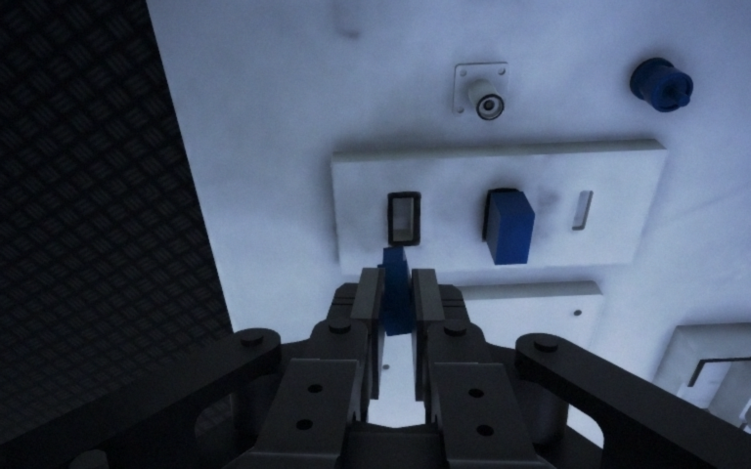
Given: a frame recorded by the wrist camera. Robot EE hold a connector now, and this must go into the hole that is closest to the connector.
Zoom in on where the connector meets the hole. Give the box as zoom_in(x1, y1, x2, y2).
zoom_in(310, 180, 490, 360)
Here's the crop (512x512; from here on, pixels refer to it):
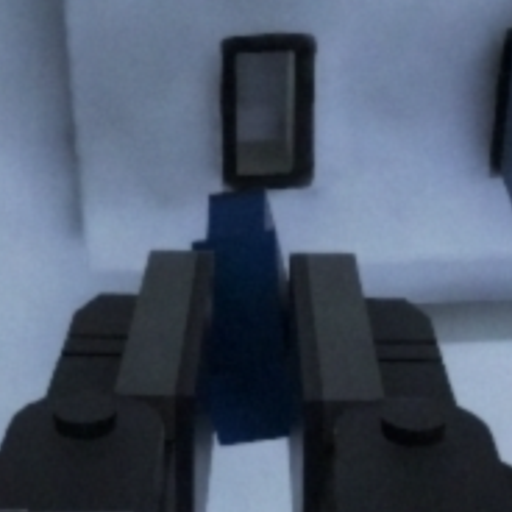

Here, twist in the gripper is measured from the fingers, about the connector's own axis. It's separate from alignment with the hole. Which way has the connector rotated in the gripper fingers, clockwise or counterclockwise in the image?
Counterclockwise

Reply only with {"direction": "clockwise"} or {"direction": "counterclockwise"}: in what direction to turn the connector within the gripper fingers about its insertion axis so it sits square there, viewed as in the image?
{"direction": "clockwise"}

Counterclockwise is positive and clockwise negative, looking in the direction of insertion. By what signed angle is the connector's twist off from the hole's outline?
+11°

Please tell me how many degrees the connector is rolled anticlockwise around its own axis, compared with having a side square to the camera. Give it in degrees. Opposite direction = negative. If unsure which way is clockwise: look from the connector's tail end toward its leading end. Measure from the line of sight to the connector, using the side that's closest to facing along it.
12

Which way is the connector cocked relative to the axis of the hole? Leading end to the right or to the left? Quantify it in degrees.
Right, 4°

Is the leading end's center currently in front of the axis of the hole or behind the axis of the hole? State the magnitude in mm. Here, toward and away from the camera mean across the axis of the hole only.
Behind, 2.6 mm

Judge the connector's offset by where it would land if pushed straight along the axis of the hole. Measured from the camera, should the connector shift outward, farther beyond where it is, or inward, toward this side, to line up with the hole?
Inward
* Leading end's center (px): [252, 252]
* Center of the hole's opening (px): [265, 116]
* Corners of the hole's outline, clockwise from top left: [235, 53], [295, 50], [293, 176], [236, 178]
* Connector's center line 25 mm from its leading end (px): [251, 402]
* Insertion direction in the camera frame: [-0.03, -0.57, 0.82]
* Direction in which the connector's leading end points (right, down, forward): [0.04, -0.56, 0.83]
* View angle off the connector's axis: 38°
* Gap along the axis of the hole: 24.1 mm
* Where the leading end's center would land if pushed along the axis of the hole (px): [239, 136]
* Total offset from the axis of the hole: 4.4 mm
